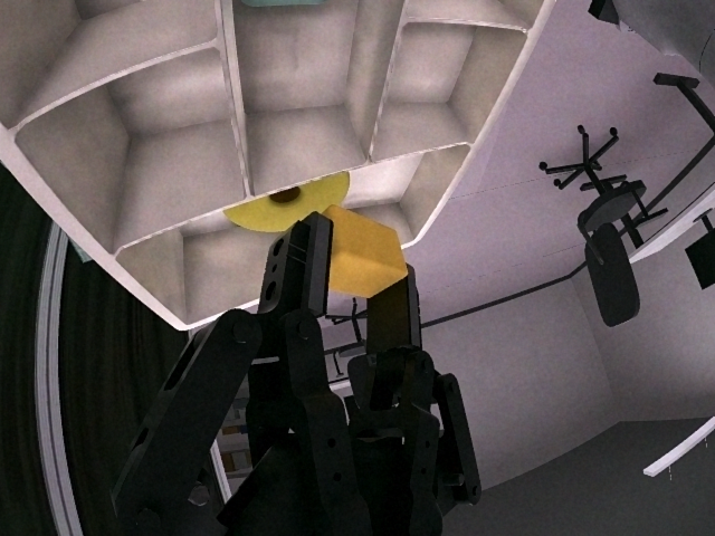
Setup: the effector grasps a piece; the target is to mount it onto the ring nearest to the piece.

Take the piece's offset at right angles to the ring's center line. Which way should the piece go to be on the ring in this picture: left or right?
left

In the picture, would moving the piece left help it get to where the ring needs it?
Yes

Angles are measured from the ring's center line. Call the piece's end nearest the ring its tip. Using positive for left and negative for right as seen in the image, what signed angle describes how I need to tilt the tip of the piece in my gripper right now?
5°

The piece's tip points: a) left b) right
b

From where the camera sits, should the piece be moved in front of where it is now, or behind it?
behind

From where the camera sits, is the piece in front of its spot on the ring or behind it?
in front

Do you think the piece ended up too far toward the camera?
Yes

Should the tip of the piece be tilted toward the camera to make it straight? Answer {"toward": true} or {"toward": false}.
{"toward": true}

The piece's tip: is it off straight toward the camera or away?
Away, by 5°.

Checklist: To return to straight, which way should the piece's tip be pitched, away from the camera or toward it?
The tip should be pitched 5° toward the camera.
